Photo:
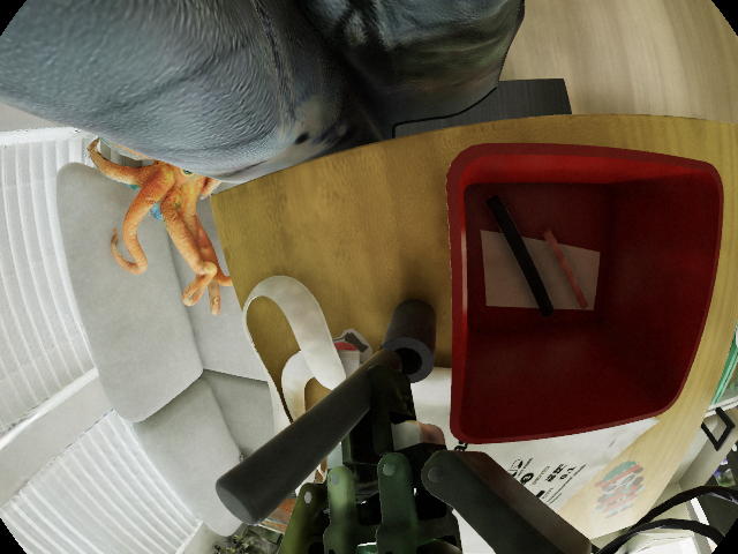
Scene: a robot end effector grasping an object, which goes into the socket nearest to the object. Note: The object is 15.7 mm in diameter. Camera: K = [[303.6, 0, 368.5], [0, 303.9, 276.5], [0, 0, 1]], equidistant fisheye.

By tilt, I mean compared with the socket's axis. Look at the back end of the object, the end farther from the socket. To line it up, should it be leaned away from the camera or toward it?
Away

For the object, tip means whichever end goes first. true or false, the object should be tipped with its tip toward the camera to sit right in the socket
true

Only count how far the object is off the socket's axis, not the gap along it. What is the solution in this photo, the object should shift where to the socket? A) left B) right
B

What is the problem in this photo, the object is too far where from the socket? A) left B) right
A

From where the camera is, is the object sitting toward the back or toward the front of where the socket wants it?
front

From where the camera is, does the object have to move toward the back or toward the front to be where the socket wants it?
back

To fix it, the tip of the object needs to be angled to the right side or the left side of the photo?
It needs to be angled to the left side.
